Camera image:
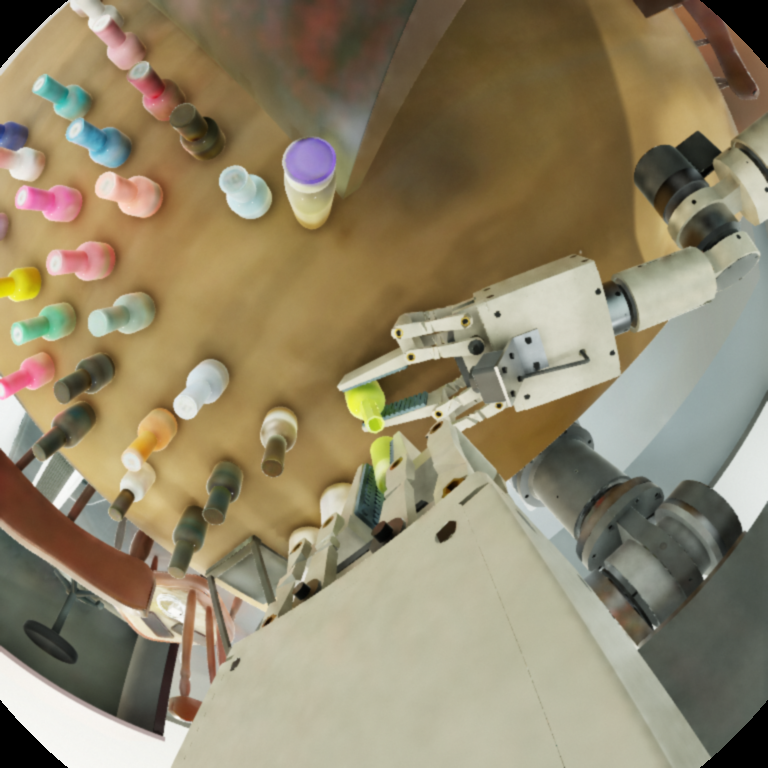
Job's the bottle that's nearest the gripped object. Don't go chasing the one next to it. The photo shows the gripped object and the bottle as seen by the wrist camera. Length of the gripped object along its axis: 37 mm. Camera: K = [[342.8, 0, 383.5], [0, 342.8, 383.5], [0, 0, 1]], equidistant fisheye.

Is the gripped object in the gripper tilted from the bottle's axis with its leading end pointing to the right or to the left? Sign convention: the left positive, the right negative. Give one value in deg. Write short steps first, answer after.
Leading end at (384, 449)
10 mm back along its center line: (387, 457)
If it were straight, that would be at (388, 458)
The difference has a component of 0.8 px to the left
At about 1.85 px/mm, that's 0.8 / 1.85 = 0.4 mm
Its tail end leans asin(0.4 / 10) = 2° that way, so its leading end points to the right
Answer: -2

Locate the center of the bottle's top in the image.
(375, 424)

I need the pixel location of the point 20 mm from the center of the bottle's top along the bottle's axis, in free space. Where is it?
(380, 438)

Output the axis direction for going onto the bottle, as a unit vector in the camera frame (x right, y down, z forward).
[-0.19, -0.32, 0.93]

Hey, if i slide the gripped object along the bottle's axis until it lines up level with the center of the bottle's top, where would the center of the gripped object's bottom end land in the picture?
(375, 424)
